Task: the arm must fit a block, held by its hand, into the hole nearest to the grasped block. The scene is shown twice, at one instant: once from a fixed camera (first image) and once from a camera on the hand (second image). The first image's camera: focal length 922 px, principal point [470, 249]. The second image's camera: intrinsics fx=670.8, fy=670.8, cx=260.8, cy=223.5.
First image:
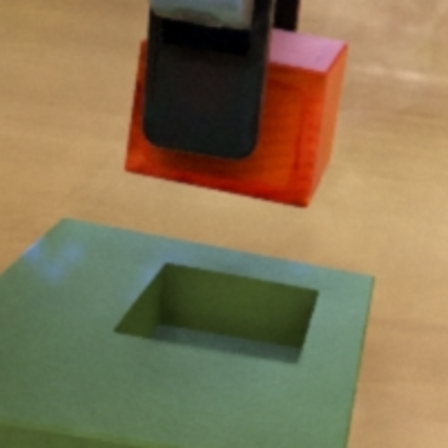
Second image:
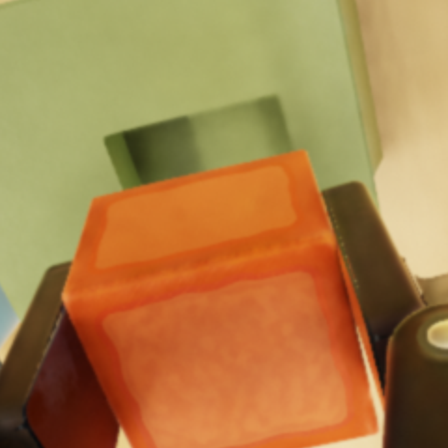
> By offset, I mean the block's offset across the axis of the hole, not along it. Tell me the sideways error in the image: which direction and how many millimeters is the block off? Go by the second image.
Right, 2.2 mm
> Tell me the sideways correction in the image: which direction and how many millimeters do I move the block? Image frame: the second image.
Left, 2.2 mm
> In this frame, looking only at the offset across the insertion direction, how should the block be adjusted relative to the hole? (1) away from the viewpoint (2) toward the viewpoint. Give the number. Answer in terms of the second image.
1
